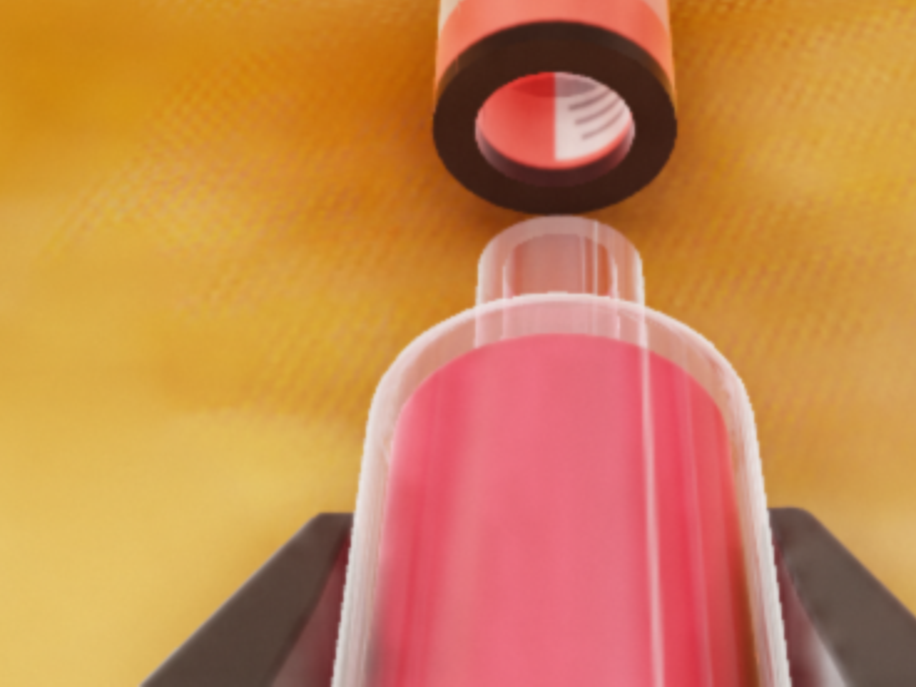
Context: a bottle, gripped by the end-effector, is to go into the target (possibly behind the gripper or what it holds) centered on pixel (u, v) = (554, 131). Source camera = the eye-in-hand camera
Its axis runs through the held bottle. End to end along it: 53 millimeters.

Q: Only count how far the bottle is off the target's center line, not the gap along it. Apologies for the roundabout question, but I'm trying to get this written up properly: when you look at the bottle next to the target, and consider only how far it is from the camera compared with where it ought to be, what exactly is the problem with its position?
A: It's too close to the camera
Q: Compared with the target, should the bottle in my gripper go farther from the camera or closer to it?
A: It should go farther from the camera.
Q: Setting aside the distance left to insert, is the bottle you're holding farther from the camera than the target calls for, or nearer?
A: Nearer
